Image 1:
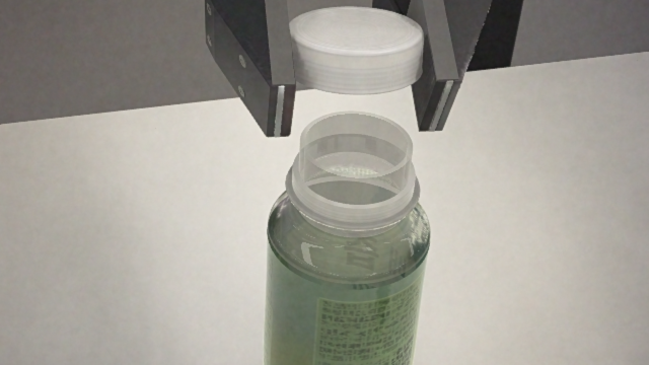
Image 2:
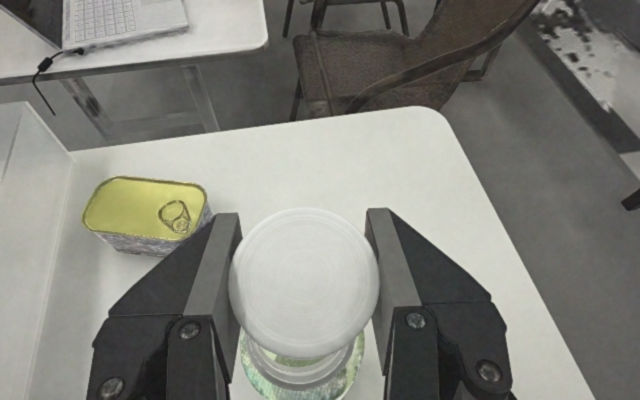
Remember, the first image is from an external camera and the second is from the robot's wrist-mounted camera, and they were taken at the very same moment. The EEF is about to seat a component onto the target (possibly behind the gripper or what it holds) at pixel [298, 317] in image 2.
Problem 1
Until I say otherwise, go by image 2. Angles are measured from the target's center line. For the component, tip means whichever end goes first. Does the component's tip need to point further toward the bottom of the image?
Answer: Yes
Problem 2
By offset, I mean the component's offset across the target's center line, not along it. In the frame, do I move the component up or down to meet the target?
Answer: down
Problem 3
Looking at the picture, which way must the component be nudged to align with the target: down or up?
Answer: Down
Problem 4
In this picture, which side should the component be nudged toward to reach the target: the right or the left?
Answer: It should be nudged toward the left.
